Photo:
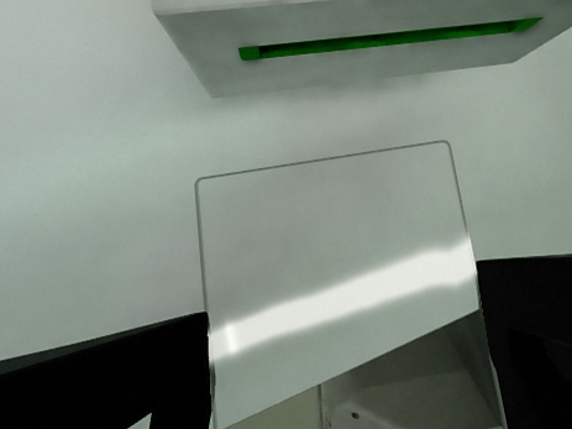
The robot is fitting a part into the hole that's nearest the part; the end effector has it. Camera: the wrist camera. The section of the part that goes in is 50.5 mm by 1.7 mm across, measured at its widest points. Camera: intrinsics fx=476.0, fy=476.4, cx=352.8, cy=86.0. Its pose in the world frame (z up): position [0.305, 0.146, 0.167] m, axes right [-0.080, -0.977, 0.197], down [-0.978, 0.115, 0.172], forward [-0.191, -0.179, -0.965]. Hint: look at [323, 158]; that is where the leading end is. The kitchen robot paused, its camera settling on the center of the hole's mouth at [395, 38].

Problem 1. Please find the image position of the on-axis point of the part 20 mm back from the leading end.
[338, 265]
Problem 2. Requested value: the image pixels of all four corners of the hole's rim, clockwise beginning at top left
[258, 46], [526, 19], [510, 32], [260, 58]
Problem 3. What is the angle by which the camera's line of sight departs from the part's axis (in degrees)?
85
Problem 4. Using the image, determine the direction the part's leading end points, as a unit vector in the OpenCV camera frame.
[-0.15, -0.96, 0.22]
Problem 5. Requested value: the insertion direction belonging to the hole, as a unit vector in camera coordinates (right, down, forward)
[-0.15, -0.96, 0.22]
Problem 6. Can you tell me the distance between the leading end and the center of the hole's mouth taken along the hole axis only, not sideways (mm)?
22.5
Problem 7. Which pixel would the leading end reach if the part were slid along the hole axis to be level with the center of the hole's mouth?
[308, 50]
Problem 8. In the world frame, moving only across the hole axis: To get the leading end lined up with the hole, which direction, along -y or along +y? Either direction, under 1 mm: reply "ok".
-y
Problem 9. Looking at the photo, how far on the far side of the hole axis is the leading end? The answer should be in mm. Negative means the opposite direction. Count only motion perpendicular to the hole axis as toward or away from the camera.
-1.8
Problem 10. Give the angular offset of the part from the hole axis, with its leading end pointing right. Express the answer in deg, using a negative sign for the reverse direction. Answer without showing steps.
0
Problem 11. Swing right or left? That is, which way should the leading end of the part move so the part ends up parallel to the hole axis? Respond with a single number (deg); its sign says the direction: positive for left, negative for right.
0
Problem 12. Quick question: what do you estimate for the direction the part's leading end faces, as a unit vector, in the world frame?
[0.91, 0.00, -0.41]
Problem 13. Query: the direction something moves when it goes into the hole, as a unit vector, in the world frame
[0.91, 0.00, -0.41]
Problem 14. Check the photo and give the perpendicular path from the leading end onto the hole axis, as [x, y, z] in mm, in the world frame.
[0.7, -18.3, 1.6]
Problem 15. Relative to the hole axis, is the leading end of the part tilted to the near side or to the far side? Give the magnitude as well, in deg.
0°
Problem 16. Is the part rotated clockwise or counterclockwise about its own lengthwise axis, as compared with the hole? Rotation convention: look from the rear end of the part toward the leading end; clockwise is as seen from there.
counterclockwise
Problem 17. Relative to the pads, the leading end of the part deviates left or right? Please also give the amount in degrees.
2° left
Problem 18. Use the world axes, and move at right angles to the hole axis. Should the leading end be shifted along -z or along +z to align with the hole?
+z
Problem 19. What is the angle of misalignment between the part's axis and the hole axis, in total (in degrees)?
0
